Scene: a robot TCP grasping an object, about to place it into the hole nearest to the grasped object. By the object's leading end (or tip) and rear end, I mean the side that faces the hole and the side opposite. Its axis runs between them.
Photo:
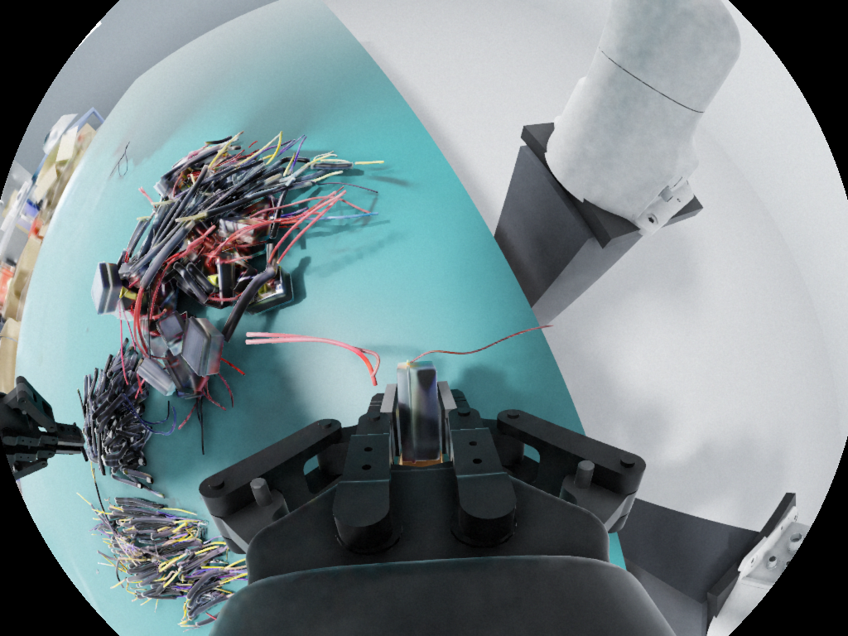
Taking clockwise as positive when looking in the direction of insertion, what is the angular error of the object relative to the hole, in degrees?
-3°
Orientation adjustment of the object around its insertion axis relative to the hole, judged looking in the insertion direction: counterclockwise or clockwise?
clockwise
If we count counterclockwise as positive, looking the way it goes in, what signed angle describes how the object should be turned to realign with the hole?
-3°
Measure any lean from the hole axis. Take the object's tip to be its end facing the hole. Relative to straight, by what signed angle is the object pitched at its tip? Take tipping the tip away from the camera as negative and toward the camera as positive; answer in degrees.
+2°
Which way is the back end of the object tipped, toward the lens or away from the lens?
Away from the lens
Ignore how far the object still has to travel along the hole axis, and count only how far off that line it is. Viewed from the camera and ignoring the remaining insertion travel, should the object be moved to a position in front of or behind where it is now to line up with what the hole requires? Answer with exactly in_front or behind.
in_front
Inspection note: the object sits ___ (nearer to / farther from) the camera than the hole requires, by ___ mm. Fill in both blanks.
Farther from, 5.4 mm
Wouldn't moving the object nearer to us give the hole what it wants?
Yes
